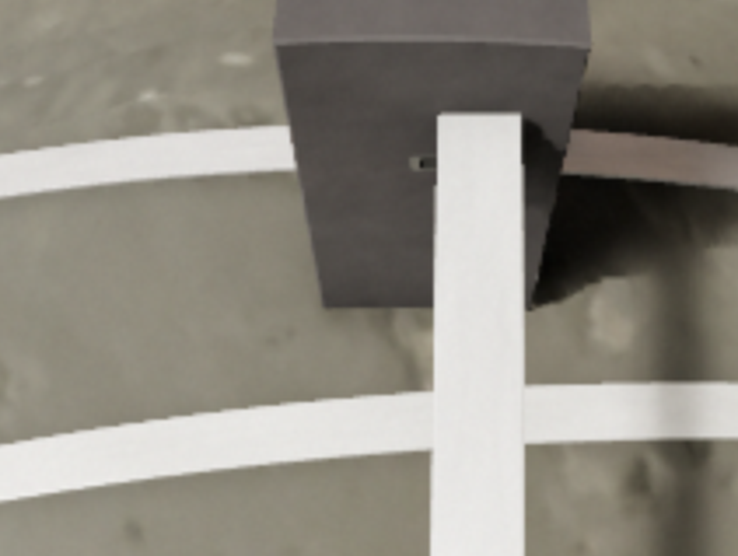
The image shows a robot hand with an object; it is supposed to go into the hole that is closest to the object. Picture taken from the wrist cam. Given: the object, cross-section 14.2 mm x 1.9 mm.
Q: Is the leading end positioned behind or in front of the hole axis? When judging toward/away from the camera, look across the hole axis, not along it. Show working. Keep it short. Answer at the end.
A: Leading end at (479, 117), hole at (464, 164)
Gap along the axis ≈ 0.6 mm
Pushed straight in, it lands at (479, 114)
Its miss has a component of 49.3 px toward the viewer
Scale that way ≈ 3.13 px/mm
Offset = 49.3 / 3.13 = 15.8 mm
Answer: In front
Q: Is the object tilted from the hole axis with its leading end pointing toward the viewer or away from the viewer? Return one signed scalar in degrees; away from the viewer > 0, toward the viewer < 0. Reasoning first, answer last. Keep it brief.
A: Leading end at (479, 117)
50 mm back along its center line: (479, 373)
If it were straight, that would be at (482, 366)
The difference has a component of 7.0 px away from the viewer
At about 2.54 px/mm, that's 7.0 / 2.54 = 2.8 mm
Its back end leans asin(2.8 / 50) = 3° that way, so its leading end points toward the viewer
Answer: -3
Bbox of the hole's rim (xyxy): [419, 157, 509, 171]
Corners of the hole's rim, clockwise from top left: (419, 157), (509, 159), (507, 171), (419, 169)
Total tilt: 3 degrees
